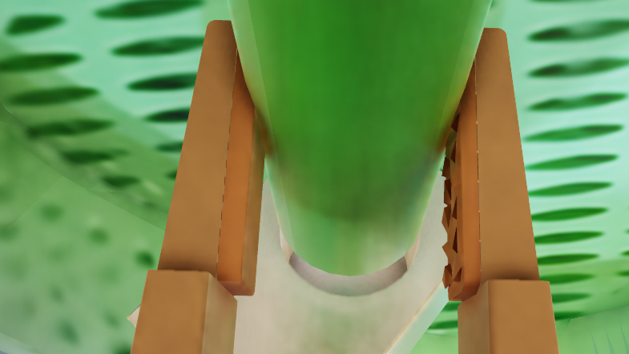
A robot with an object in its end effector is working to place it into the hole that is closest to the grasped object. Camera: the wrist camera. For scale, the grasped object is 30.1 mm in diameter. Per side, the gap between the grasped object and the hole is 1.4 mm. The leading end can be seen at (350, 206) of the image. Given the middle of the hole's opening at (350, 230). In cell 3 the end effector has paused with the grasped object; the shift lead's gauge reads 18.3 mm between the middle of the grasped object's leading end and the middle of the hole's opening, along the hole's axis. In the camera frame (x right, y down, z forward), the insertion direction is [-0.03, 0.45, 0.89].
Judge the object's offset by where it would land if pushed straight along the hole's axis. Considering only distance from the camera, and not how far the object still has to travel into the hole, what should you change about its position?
Move it farther from the camera
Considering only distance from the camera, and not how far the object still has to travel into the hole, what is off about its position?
It is too close to the camera
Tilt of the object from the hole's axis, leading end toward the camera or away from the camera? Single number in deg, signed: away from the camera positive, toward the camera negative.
4
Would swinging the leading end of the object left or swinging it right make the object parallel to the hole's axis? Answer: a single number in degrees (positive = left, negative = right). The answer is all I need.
0
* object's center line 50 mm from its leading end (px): (356, 45)
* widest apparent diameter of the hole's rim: 141 px
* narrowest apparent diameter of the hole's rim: 125 px
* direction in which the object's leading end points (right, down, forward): [-0.01, 0.39, 0.92]
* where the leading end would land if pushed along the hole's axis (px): (348, 244)
